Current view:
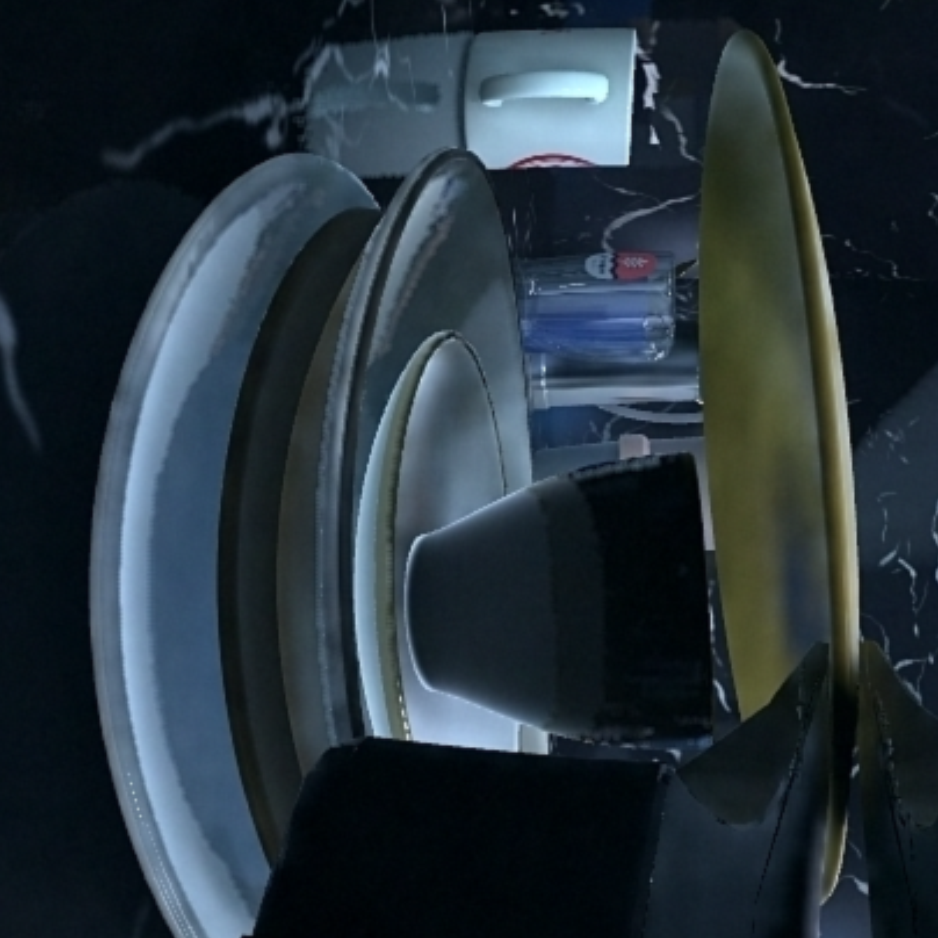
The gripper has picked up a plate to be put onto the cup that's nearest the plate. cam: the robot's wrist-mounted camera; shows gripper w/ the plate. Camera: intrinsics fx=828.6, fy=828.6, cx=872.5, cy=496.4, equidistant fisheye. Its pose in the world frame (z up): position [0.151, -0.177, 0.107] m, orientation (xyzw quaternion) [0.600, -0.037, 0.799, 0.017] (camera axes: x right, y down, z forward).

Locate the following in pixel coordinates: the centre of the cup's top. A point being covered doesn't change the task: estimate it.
(697, 599)
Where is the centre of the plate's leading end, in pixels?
(735, 471)
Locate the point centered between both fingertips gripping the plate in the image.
(842, 633)
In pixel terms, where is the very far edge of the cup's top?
(689, 590)
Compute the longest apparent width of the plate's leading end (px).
880 px
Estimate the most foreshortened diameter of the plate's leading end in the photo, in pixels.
116 px
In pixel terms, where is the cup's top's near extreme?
(710, 613)
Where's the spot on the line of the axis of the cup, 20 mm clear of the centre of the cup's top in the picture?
(772, 595)
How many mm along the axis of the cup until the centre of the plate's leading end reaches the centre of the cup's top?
11.8 mm
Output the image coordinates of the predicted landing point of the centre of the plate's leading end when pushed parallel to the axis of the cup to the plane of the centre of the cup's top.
(691, 472)
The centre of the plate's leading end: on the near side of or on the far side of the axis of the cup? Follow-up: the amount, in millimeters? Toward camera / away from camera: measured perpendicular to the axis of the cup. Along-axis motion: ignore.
Unclear from this view: probably between 20.0 mm to the near side and 6.0 mm to the far side. I'd look again from closer, or from another side.
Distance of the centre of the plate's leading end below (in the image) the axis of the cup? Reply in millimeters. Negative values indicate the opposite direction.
-33.6
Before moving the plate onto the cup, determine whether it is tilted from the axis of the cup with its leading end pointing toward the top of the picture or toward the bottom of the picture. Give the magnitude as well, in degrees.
down, 3 deg
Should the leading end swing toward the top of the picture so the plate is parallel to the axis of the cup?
yes
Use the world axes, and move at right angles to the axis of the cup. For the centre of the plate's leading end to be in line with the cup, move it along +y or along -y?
-y
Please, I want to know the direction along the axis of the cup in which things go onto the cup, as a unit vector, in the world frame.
[0.00, 0.00, -1.00]
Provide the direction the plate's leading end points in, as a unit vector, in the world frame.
[0.01, -0.05, -1.00]
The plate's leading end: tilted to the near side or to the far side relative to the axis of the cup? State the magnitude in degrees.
far side, 1 deg
